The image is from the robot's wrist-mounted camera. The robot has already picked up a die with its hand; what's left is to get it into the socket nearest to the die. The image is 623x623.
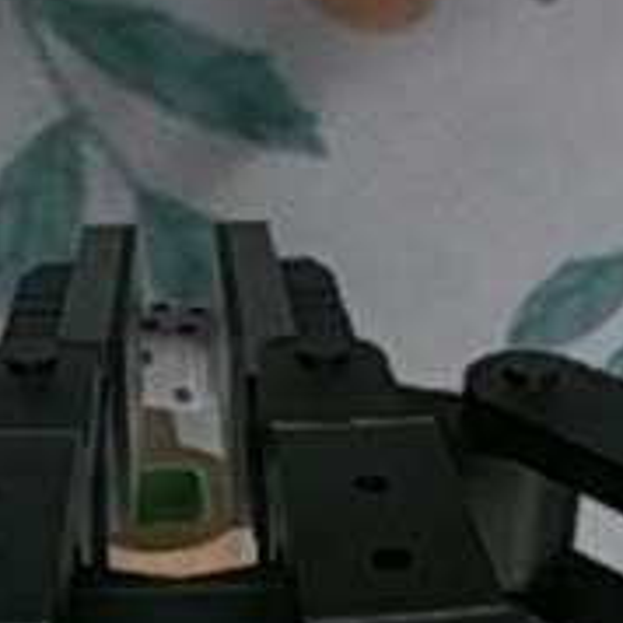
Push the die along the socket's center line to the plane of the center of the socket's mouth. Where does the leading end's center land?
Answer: (178,485)
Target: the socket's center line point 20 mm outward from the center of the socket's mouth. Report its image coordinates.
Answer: (154,370)
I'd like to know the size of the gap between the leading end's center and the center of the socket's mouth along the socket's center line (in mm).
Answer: 15 mm
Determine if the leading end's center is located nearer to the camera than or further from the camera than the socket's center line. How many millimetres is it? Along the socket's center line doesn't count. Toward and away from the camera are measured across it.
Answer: further, 2 mm
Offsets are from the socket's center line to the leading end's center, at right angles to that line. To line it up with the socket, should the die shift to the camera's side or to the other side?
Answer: the camera's side
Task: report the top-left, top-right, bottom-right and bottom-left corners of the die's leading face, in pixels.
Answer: (149,366), (226,376), (205,418), (124,408)
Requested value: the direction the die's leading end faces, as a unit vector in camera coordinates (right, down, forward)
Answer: [0.02, 0.96, 0.29]
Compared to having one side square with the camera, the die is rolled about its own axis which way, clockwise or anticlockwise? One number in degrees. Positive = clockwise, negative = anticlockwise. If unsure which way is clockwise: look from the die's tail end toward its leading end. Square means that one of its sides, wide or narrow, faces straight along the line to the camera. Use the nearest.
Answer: 17
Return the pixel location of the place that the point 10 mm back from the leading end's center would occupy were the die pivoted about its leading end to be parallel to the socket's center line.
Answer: (175,325)
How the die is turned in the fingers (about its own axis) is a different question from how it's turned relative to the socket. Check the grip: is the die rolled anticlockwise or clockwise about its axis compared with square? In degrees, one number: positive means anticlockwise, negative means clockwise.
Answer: -16
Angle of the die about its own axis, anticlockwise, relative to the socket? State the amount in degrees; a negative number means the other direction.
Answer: -20
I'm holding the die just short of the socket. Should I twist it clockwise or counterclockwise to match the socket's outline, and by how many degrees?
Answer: Counterclockwise, 20 degrees.
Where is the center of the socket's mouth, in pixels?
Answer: (158,495)
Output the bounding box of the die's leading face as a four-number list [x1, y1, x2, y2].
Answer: [124, 366, 226, 418]
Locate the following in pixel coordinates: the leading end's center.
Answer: (176,391)
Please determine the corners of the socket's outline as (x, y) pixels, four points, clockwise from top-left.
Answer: (113,472), (198,467), (206,519), (116,525)
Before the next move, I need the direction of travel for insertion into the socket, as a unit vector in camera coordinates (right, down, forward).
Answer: [0.01, 0.95, 0.31]
